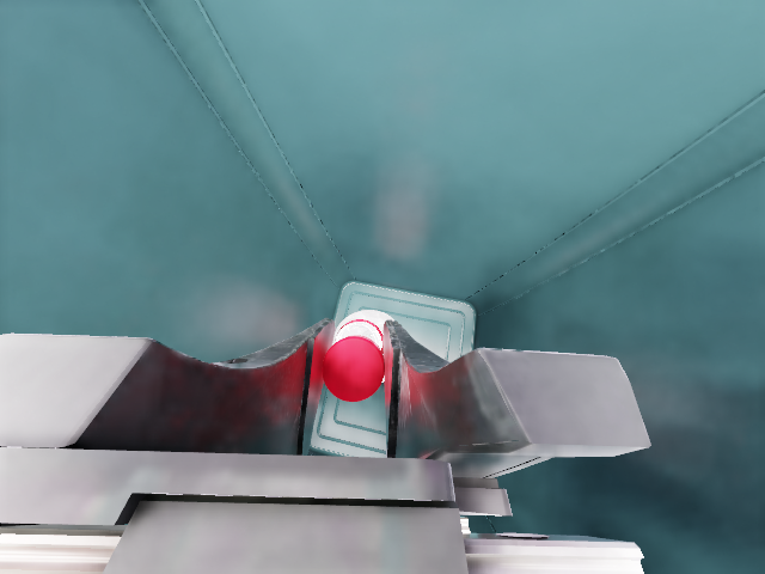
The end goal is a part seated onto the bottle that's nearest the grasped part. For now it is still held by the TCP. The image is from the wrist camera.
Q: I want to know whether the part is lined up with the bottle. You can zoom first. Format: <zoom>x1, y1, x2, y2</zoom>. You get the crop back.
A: <zoom>290, 310, 420, 440</zoom>
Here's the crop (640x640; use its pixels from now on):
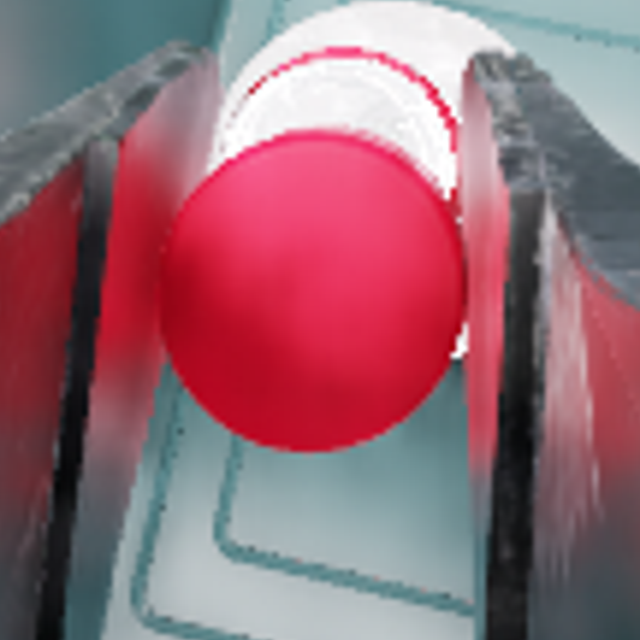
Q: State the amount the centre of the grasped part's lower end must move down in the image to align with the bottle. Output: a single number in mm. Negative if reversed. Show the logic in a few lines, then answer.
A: Leading end at [324, 270], bottle at [325, 167]
Gap along the axis ≈ 3.8 mm
Pushed straight on, it lands at [329, 268]
Its miss has a component of 100.5 px down in the image
Scale that way ≈ 9.06 px/mm
Offset = 100.5 / 9.06 = 11.1 mm
Answer: -11.1
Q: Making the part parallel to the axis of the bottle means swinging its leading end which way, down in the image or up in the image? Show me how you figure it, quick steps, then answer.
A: Leading end at [324, 270]
10 mm back along its center line: [314, 285]
If it were straight, that would be at [309, 275]
The difference has a component of 9.9 px down in the image
At about 10.32 px/mm, that's 9.9 / 10.32 = 1.0 mm
Its tail end leans asin(1.0 / 10) = 6° that way, so its leading end points up in the image
Answer: down
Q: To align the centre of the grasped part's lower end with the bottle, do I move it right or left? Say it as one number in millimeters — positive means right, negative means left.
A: -0.8
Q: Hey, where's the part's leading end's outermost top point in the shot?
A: [327, 123]
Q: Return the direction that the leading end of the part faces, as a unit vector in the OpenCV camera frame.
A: [-0.01, 0.17, 0.99]
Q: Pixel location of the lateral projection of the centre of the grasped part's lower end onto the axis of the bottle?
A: [320, 166]
